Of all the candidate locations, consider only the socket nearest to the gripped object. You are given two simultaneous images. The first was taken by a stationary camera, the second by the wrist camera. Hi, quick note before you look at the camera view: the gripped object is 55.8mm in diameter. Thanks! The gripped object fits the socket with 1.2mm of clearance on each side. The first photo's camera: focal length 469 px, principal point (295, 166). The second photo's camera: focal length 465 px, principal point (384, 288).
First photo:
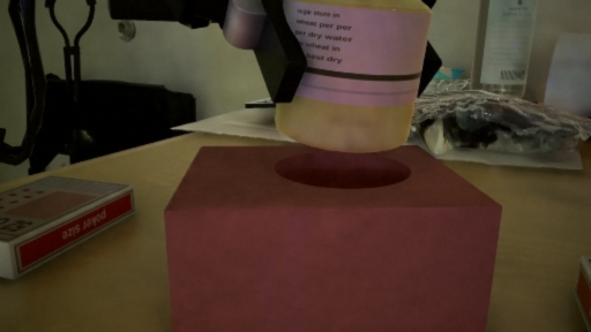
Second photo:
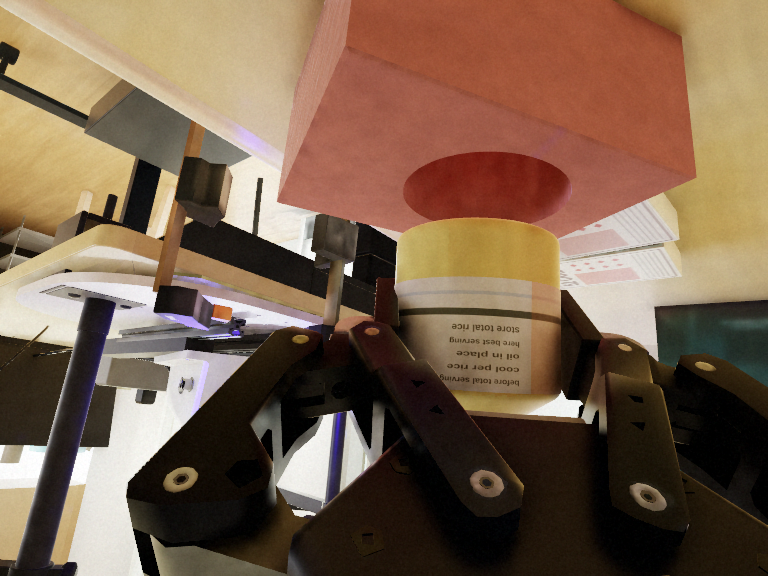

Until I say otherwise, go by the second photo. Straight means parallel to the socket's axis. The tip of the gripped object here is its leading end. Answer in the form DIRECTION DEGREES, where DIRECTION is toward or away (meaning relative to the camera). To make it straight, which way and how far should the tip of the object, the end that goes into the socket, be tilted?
away 7
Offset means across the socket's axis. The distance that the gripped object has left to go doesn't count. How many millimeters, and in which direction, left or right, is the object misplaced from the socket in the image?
2 mm, left
